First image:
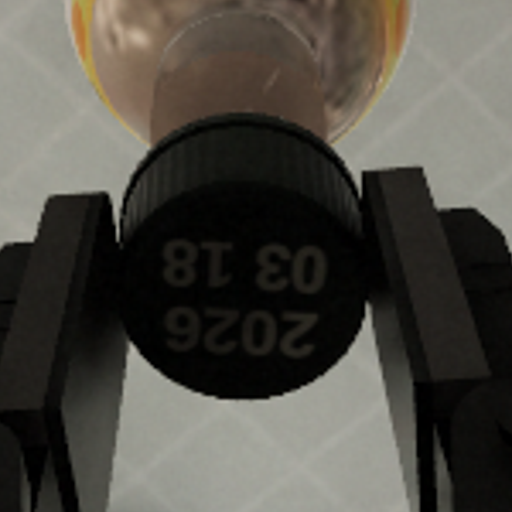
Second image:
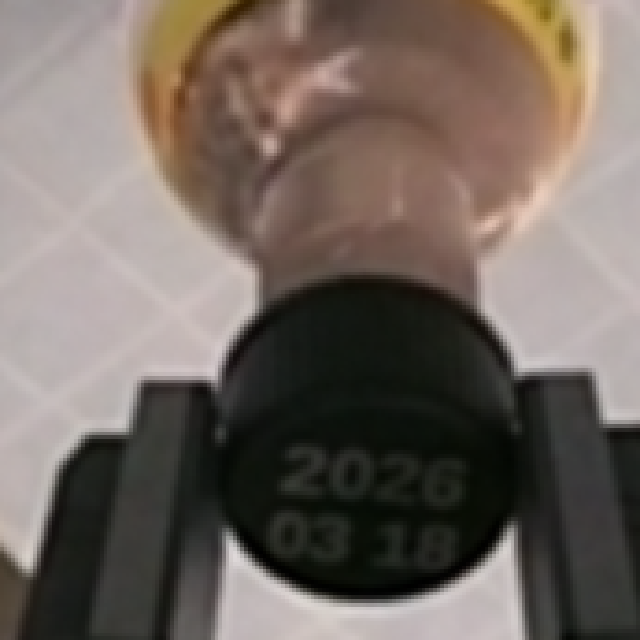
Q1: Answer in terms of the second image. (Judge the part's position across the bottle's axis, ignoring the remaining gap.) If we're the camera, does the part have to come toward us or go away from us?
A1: away from us
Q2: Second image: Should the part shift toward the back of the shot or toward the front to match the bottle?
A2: Toward the back
